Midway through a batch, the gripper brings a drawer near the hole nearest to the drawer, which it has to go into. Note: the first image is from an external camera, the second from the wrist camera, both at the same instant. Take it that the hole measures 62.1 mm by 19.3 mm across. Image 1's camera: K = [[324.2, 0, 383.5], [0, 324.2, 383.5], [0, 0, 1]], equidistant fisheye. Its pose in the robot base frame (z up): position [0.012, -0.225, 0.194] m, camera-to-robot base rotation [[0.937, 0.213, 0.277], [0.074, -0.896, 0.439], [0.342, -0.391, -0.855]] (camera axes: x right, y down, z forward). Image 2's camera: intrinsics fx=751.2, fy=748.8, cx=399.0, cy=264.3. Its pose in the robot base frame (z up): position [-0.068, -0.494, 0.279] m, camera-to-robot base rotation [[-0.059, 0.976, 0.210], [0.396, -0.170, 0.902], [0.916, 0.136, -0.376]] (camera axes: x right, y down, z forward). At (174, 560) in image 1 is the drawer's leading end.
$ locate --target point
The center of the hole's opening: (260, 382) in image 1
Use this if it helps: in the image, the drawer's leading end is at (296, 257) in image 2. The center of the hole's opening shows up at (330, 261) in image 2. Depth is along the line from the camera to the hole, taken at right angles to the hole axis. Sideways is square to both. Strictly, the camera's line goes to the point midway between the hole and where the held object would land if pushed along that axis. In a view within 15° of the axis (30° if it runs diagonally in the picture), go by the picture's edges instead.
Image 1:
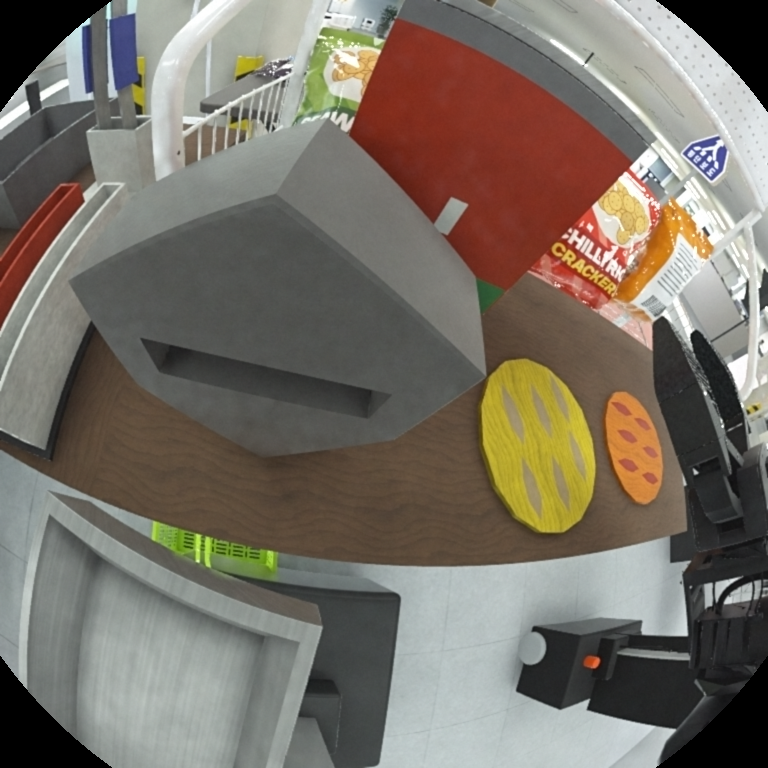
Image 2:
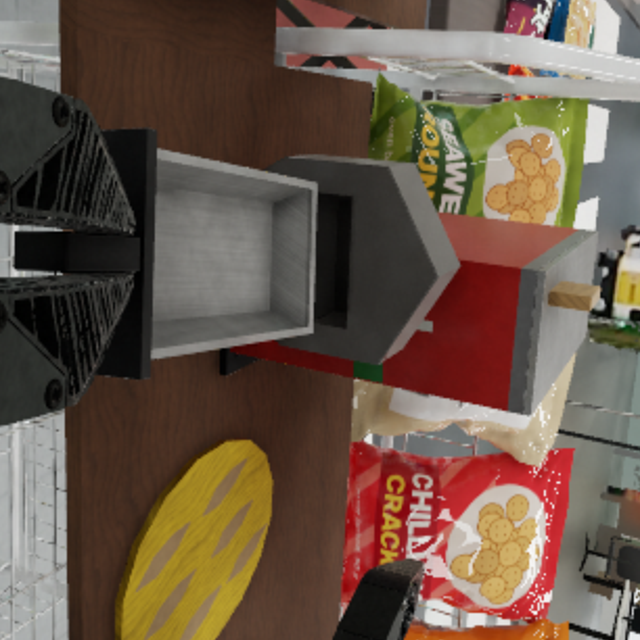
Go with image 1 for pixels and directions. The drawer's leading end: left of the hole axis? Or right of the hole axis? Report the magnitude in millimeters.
Left, 11 mm
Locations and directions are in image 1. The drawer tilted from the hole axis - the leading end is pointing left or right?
Right
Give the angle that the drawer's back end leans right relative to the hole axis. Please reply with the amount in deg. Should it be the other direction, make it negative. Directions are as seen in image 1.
-10
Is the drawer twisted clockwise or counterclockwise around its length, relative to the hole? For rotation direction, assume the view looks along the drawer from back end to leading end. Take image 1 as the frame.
Counterclockwise
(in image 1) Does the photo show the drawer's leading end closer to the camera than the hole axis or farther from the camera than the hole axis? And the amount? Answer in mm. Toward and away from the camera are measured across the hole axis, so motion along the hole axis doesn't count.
Closer, 6 mm
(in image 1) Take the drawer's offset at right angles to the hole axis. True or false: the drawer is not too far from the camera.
True
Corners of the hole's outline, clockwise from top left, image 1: (139, 337), (392, 394), (368, 418), (159, 372)
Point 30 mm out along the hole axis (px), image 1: (235, 504)
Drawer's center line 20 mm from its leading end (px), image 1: (154, 643)
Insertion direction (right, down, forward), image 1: [0.07, -0.90, 0.44]
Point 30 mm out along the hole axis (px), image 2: (297, 272)
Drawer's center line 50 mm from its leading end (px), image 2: (221, 255)
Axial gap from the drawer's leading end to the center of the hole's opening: 44 mm
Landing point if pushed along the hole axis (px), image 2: (347, 241)
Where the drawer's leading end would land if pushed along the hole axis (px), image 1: (218, 358)
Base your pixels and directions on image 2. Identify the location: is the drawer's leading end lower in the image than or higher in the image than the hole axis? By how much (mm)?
Higher, 6 mm
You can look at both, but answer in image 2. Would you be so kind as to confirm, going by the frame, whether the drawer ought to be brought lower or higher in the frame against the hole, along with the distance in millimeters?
Lower, 6 mm
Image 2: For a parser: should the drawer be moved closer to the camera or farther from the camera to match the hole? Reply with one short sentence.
It should be moved farther from the camera.
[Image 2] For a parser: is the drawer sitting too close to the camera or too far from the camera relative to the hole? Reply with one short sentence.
It is too close to the camera.
